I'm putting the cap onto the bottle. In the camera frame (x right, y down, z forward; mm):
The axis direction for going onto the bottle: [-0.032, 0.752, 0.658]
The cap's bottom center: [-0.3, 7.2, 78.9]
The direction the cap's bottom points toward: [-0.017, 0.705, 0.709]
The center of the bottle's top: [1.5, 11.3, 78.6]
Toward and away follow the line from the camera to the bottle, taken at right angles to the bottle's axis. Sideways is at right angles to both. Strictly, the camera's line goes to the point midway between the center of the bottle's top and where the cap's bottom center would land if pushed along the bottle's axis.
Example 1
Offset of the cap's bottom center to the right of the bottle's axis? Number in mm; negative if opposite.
-2.1

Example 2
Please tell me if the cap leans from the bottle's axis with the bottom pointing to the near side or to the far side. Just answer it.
far side

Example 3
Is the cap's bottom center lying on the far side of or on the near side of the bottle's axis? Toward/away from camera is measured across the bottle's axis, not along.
far side

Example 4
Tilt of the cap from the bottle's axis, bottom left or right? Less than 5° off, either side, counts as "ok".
ok
